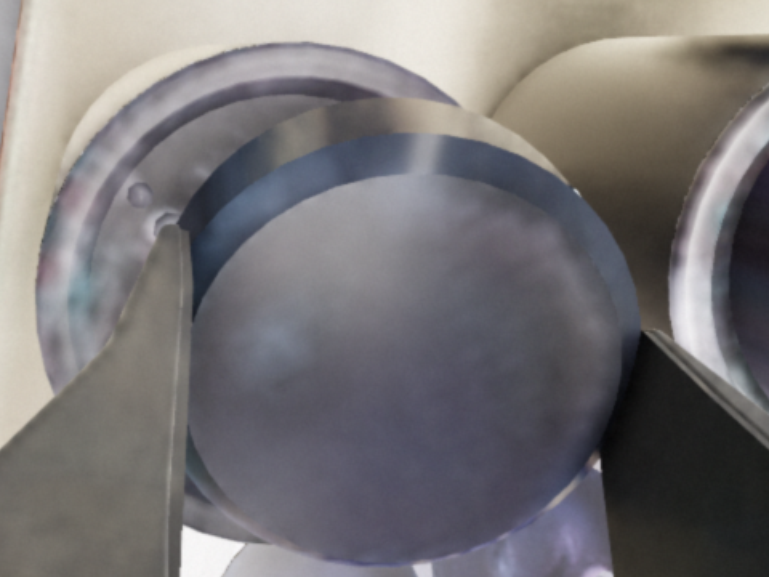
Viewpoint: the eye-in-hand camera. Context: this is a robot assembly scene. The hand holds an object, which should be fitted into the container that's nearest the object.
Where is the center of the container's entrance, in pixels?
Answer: [294, 301]

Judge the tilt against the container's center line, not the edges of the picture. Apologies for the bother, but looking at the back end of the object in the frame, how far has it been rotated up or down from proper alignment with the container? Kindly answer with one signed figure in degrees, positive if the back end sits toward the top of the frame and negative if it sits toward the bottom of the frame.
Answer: -13.6°

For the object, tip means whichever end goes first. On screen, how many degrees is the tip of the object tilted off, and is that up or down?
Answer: 13.6°, up

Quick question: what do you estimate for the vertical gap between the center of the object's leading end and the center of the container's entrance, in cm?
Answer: 1.1 cm

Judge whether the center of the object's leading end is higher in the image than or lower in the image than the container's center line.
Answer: Higher

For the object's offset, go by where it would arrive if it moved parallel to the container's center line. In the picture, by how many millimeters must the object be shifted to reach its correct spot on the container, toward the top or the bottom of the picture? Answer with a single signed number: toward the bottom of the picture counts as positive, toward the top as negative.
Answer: +1 mm

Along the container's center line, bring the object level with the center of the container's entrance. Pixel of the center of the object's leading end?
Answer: [357, 294]

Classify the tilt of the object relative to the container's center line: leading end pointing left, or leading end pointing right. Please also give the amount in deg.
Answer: Right, 4.4 degrees

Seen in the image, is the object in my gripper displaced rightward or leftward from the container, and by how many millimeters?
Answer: Rightward, 9 mm

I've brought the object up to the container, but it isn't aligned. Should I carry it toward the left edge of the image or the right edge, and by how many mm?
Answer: The left edge, 9 mm

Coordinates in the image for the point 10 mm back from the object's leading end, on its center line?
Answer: [390, 348]

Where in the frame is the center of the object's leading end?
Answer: [377, 311]
